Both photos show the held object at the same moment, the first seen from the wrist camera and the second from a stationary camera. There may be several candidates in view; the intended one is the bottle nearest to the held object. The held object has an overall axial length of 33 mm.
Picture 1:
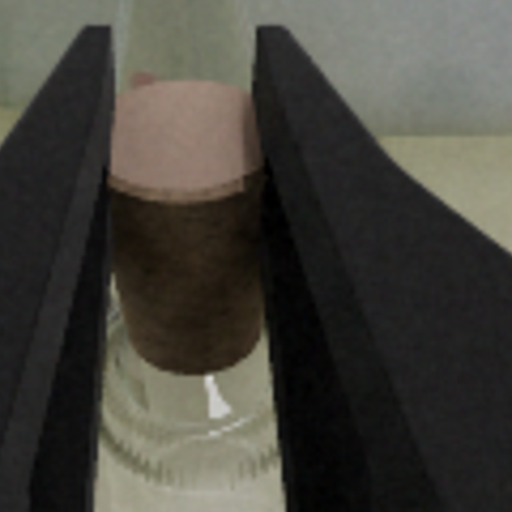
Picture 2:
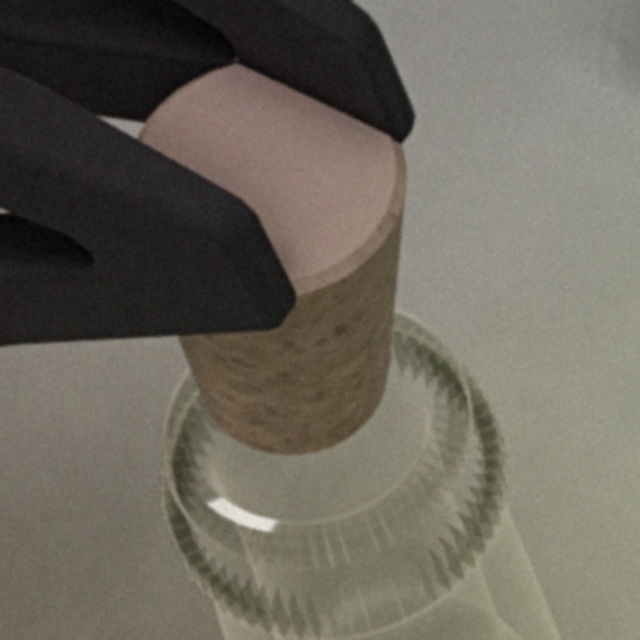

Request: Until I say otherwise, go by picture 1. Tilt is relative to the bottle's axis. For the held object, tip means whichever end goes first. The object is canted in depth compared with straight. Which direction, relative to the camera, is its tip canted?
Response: Toward the camera
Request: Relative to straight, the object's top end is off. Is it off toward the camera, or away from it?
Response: away
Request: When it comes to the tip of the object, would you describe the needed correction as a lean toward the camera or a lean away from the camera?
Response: Away
